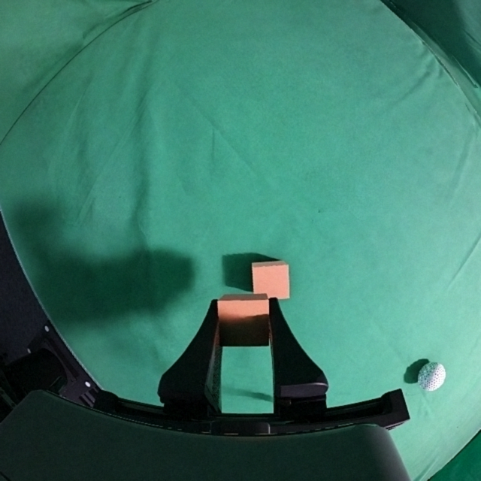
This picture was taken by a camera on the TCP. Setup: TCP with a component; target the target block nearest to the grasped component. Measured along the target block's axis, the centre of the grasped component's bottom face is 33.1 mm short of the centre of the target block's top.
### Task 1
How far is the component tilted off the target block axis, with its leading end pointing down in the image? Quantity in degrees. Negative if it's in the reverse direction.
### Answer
+7
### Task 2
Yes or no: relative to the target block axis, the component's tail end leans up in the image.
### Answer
yes
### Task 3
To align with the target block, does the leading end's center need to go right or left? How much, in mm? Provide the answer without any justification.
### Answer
21 mm right
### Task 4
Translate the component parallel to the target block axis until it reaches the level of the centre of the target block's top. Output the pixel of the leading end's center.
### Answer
(246, 300)
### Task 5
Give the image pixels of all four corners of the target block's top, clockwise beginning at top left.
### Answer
(251, 267), (288, 264), (289, 298), (254, 301)
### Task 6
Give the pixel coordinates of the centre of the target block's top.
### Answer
(271, 283)
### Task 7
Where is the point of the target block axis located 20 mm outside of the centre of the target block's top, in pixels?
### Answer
(273, 288)
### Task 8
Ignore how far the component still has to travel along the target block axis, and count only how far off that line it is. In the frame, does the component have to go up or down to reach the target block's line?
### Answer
It has to go up in the frame.
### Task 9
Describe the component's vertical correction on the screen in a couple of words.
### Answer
Move it up
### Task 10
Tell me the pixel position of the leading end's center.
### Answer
(245, 313)
